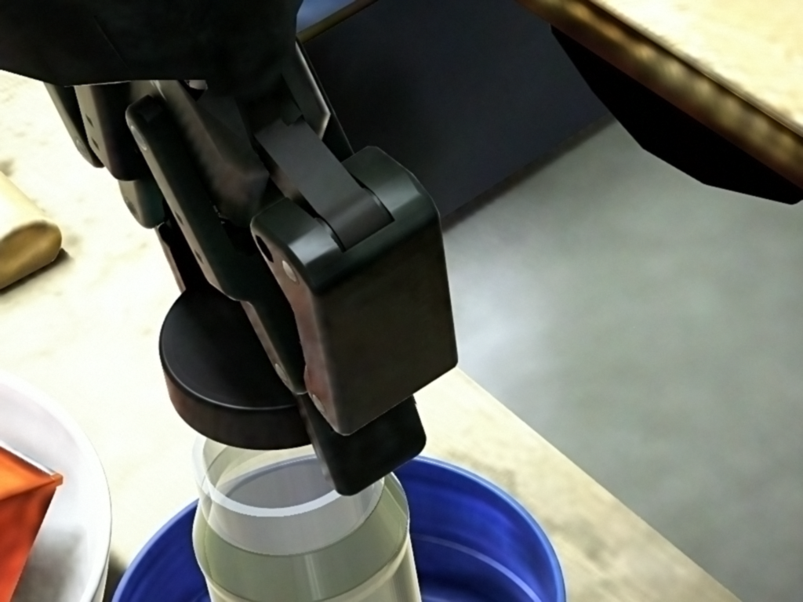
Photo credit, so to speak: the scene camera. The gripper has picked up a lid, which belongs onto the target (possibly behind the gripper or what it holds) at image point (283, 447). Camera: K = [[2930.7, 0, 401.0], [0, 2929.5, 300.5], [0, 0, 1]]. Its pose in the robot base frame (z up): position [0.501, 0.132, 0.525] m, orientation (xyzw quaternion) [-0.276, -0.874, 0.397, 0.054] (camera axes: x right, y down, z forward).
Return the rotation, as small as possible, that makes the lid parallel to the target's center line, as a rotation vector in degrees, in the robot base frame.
[-1, 0, 0]

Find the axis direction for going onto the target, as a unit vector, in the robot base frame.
[0.00, 0.00, -1.00]

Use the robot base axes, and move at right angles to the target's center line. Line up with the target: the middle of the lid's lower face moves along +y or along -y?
-y

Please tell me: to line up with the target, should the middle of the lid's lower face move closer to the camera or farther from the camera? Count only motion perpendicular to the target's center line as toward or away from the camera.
Farther

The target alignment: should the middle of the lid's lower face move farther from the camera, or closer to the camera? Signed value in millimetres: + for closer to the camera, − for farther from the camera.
-1

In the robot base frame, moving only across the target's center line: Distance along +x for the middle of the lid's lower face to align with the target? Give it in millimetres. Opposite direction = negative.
3

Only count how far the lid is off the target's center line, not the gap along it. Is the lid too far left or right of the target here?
right

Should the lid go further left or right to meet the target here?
left

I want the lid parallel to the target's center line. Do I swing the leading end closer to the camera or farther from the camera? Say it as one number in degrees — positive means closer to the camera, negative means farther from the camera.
-1

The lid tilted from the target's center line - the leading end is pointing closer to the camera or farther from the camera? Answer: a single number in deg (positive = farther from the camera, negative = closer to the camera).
-1
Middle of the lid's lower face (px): [284, 365]
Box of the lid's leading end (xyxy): [167, 284, 403, 450]
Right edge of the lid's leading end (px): [401, 340]
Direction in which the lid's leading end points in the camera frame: [0.13, 0.73, 0.67]
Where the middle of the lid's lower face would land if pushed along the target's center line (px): [302, 447]
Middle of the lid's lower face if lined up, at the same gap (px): [265, 365]
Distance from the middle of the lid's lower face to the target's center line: 4 mm
